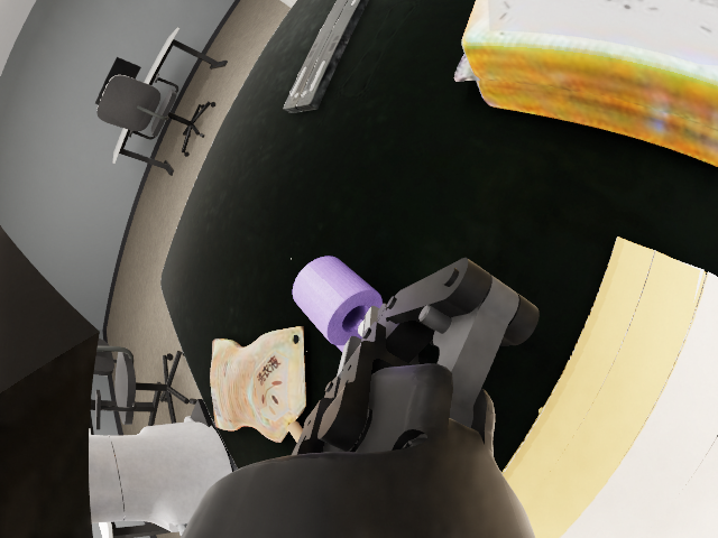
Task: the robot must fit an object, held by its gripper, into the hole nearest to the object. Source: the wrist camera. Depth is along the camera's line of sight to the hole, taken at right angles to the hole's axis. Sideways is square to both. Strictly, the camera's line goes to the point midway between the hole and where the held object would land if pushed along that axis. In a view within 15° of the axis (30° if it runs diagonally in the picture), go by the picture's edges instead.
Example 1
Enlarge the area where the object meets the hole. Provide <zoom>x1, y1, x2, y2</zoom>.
<zoom>290, 250, 410, 370</zoom>
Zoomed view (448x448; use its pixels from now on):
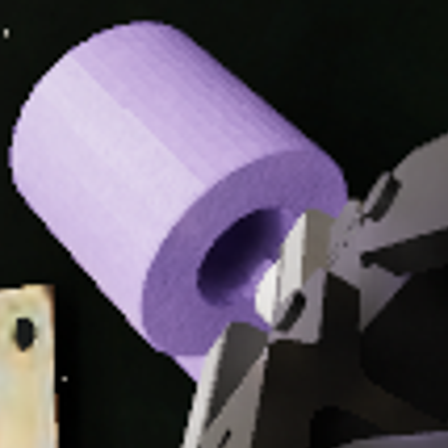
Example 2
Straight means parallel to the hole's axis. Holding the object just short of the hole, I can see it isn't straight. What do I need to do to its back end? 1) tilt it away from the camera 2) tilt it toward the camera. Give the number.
2
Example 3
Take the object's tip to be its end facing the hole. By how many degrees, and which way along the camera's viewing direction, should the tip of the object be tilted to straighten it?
6° away from the camera
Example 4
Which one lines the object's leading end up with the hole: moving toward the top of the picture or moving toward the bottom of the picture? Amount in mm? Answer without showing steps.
Down, 3 mm
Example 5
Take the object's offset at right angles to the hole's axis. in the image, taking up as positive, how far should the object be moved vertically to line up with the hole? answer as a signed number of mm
-3 mm
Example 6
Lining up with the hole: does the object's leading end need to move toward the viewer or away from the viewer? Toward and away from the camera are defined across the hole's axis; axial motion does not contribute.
Away
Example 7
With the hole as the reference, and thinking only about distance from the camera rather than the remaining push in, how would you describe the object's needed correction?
Further from the camera
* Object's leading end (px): (292, 274)
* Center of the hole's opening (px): (248, 258)
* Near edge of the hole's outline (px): (221, 233)
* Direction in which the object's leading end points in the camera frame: [-0.62, -0.56, 0.55]
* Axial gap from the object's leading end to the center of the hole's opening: 12 mm
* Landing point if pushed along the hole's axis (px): (246, 230)
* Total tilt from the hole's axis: 7°
